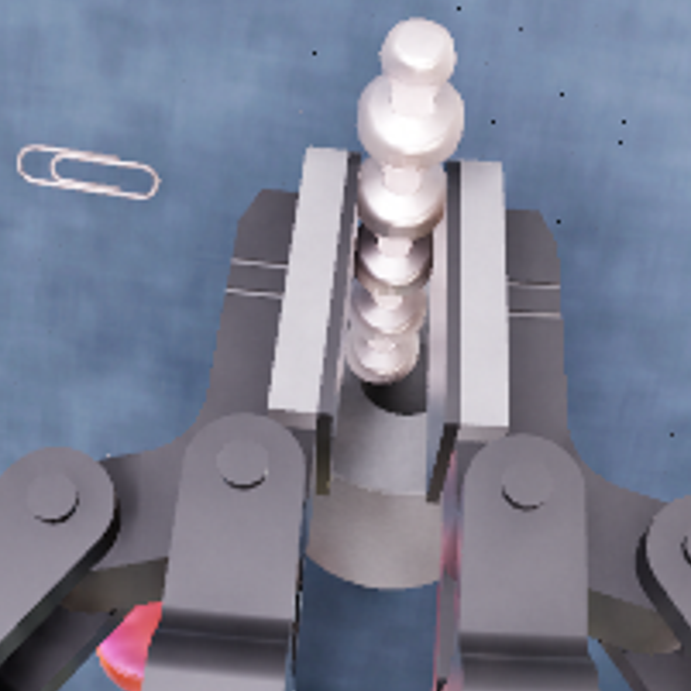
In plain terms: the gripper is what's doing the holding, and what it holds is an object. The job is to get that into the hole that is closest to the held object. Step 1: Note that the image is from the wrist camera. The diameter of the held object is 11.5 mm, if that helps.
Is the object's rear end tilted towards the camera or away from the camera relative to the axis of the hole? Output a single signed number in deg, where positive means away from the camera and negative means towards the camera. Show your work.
If it were straight, the object would be seen about 34° from end-on
It's seen about 23° from end-on
Its rear end leans 34 - 23 = 11° towards the camera, so its leading end points away from the camera
So: -11
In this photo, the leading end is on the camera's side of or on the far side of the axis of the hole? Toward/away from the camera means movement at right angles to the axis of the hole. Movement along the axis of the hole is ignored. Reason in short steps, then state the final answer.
Leading end at (380, 351), hole at (404, 377)
Gap along the axis ≈ 4.2 mm
Pushed straight in, it lands at (379, 366)
Its miss has a component of 8.0 px away from the camera
Scale that way ≈ 5.14 px/mm
Offset = 8.0 / 5.14 = 1.6 mm
So: far side
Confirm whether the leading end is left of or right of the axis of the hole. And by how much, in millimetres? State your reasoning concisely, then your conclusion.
Leading end at (380, 351), hole at (404, 377)
Gap along the axis ≈ 4.2 mm
Pushed straight in, it lands at (379, 366)
Its miss has a component of 26.3 px left
Scale that way ≈ 6.2 px/mm
Offset = 26.3 / 6.2 = 4.2 mm
So: 4.2 mm left
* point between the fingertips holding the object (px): (396, 243)
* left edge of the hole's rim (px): (359, 372)
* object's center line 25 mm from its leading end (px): (389, 283)
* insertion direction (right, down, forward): [-0.05, 0.72, 0.69]
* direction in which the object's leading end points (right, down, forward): [-0.04, 0.57, 0.82]
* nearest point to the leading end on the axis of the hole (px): (406, 362)
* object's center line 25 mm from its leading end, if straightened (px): (390, 252)
